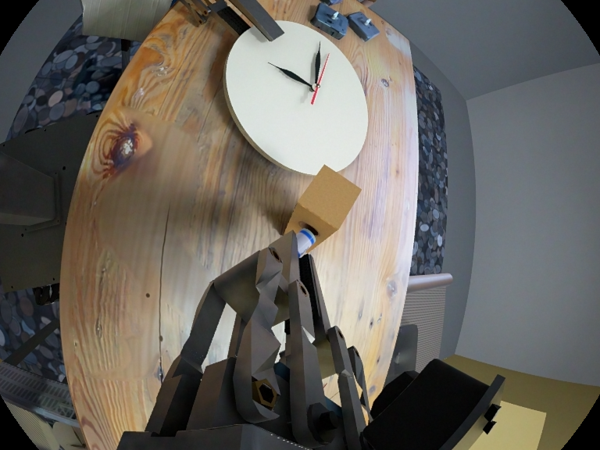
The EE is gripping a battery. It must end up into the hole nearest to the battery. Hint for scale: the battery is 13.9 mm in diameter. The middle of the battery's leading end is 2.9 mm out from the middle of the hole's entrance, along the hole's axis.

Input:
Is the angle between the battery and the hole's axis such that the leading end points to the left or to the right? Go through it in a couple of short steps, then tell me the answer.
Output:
Leading end at (309,235)
10 mm back along its center line: (300,243)
If it were straight, that would be at (302,245)
The difference has a component of 2.7 px to the left
At about 1.31 px/mm, that's 2.7 / 1.31 = 2.1 mm
Its tail end leans asin(2.1 / 10) = 12° that way, so its leading end points to the right
=> Right
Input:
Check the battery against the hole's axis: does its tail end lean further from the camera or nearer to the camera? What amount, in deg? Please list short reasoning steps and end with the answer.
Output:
If it were straight, the battery would be seen about 73° from end-on
It's seen about 66° from end-on
Its tail end leans 73 - 66 = 7° nearer to the camera, so its leading end points further from the camera
=> 7° nearer
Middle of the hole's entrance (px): (309,229)
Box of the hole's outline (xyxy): [300, 222, 318, 235]
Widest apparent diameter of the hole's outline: 22 px
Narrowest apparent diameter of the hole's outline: 7 px
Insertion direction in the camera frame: [0.53, -0.79, 0.31]
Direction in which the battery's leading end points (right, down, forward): [0.67, -0.62, 0.41]
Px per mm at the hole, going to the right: 1.3
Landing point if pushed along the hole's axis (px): (311,232)
